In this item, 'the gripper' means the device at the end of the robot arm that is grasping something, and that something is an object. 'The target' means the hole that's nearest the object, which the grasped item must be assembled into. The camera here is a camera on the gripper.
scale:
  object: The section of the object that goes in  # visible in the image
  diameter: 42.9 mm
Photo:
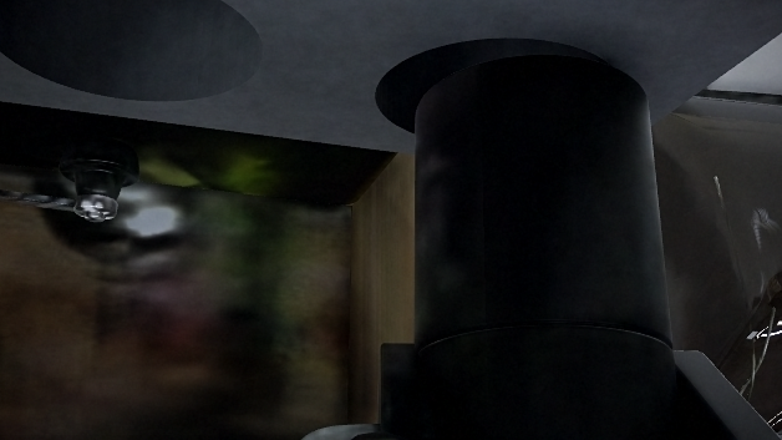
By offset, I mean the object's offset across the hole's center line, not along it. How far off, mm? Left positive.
-6.0 mm
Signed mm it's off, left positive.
-6.0 mm
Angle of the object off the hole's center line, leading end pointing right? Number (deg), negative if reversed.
0
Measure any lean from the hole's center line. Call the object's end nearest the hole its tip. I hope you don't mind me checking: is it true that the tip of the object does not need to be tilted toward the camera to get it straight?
No
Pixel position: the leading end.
(530, 114)
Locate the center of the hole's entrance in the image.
(497, 98)
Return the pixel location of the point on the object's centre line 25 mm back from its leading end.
(535, 239)
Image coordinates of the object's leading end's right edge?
(647, 108)
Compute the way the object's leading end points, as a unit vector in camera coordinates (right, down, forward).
[0.01, -0.92, 0.38]
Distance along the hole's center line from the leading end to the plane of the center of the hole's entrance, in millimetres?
3.9 mm
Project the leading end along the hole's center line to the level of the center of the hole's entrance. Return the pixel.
(529, 95)
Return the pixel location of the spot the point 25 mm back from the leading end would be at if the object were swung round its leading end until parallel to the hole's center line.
(534, 242)
